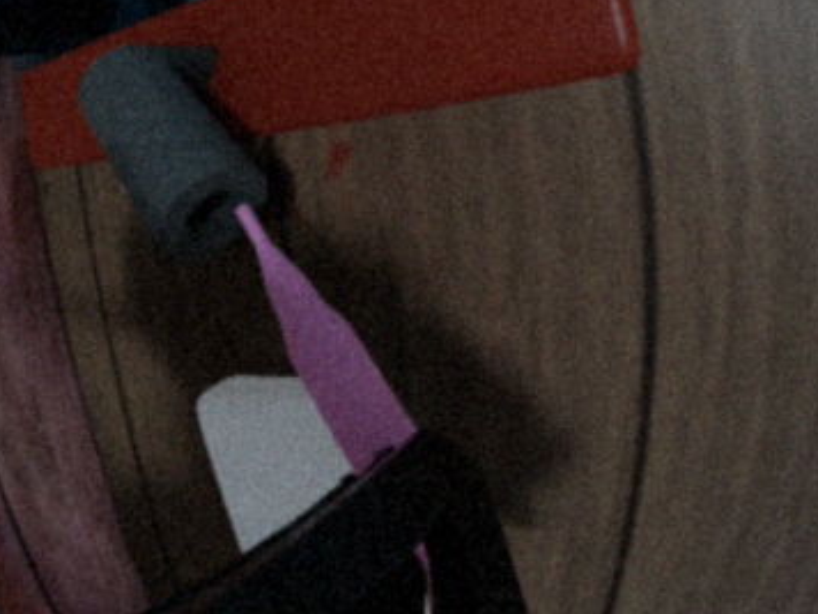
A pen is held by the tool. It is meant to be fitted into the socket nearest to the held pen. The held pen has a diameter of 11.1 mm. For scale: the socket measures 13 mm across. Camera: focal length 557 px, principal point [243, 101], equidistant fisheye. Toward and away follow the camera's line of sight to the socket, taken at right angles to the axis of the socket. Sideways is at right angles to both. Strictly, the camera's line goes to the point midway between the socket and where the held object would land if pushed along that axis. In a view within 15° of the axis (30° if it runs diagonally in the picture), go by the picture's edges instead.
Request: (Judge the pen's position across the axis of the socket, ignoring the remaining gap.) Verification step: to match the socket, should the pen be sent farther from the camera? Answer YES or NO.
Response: YES
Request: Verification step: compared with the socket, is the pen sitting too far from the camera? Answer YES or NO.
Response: NO
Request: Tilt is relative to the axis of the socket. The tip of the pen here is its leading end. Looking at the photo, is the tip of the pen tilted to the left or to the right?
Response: To the right.
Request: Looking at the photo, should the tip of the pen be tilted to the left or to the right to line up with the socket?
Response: To the left.
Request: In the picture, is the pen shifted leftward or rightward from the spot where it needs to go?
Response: It's shifted rightward.
